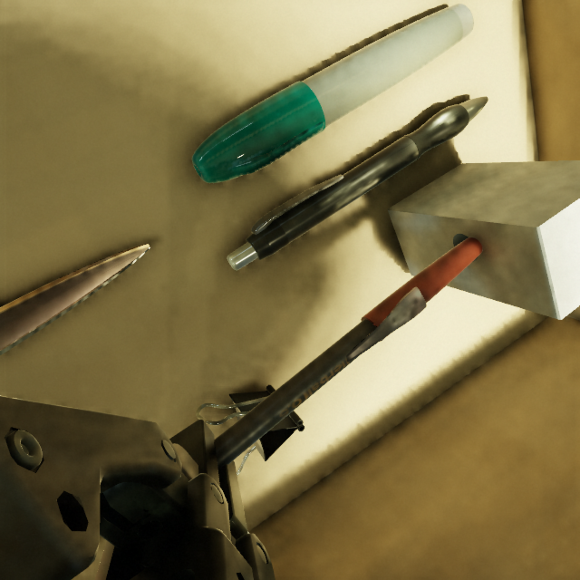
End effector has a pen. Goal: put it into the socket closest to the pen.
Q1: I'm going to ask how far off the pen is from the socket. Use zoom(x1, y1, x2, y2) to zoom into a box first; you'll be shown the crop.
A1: zoom(410, 180, 530, 300)
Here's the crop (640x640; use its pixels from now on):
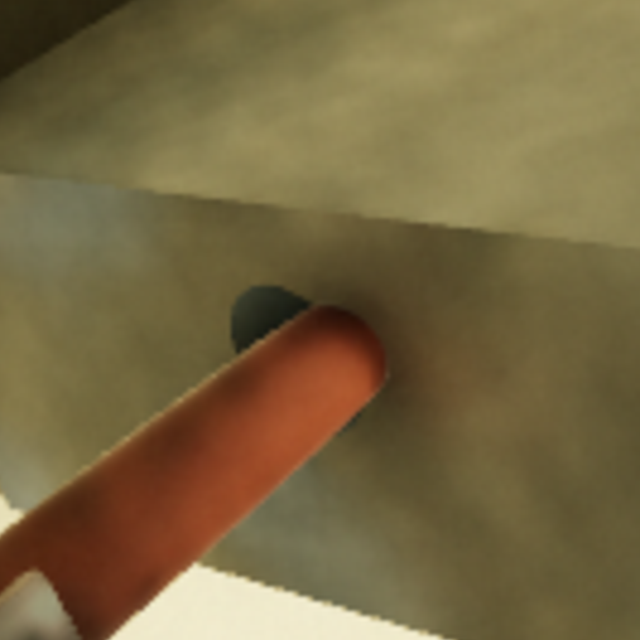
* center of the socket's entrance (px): [295, 360]
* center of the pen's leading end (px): [347, 345]
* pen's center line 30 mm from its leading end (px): [62, 579]
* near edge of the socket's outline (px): [338, 331]
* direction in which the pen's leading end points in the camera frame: [0.77, -0.57, 0.29]
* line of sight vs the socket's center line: 56°
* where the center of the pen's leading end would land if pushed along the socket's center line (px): [355, 340]
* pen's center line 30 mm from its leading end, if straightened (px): [36, 556]
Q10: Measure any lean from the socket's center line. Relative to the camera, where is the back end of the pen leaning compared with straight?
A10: Toward the camera
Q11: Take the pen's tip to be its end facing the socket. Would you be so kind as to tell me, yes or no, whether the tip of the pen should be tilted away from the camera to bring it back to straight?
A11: No
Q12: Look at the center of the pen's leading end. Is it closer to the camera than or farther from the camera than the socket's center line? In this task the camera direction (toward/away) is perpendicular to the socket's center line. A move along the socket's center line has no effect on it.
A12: closer
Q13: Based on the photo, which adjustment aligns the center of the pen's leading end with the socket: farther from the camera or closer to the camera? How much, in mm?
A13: farther, 7.5 mm
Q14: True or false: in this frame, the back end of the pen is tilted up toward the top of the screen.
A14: False
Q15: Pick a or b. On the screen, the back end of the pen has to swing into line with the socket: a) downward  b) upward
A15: b
